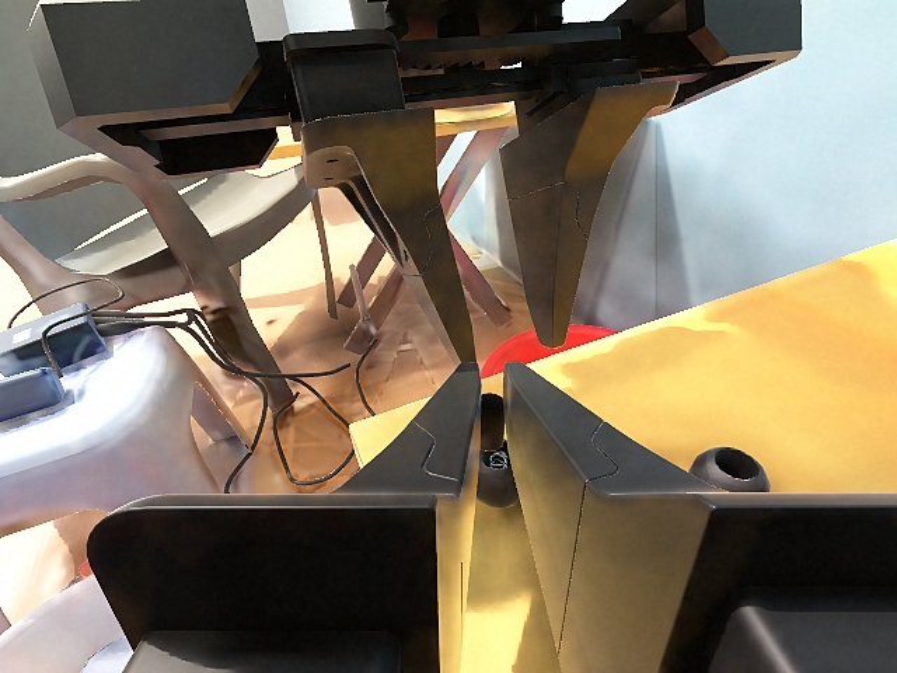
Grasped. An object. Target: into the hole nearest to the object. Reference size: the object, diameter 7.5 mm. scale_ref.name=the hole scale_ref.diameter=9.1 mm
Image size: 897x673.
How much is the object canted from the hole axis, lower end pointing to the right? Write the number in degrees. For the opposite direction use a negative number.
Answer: -2
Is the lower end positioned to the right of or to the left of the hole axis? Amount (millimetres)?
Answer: Left, 2 mm
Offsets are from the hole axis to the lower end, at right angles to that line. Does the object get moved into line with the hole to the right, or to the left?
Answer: right
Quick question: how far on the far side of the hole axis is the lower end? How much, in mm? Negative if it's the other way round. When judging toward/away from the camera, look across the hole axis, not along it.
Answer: 0
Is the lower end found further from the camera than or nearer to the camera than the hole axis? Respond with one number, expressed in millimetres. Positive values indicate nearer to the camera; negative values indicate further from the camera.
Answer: 0
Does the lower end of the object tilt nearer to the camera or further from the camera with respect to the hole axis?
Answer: Nearer
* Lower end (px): [488, 442]
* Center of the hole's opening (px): [498, 454]
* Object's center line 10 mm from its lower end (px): [489, 409]
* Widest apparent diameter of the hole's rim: 35 px
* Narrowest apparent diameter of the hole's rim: 27 px
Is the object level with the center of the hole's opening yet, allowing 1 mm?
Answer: No
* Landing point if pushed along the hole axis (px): [488, 454]
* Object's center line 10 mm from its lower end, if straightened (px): [488, 414]
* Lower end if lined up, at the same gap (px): [498, 442]
